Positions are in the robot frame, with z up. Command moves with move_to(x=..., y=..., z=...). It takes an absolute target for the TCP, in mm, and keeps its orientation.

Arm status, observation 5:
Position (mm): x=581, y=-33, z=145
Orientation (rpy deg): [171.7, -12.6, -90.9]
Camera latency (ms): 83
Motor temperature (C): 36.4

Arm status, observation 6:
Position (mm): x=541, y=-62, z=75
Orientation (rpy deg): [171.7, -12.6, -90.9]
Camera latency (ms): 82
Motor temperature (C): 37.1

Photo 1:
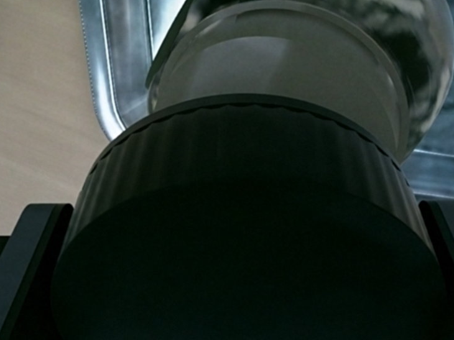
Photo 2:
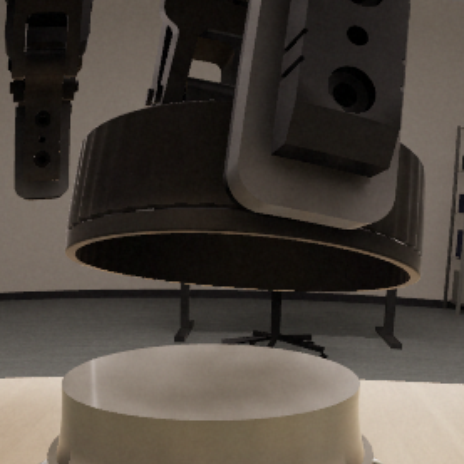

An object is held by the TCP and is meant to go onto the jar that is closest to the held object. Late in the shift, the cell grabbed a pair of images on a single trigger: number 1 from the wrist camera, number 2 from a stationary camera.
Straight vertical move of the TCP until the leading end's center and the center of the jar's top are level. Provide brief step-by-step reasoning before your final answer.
Now at x=541, y=-62, z=75
Move by x=0, y=0, z=-20
x: 541 + 0 = 541
y: -62 + 0 = -62
z: 75 - 20 = 55
Answer: move_to(x=541, y=-62, z=55)
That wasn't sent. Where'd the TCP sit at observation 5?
x=581, y=-33, z=145
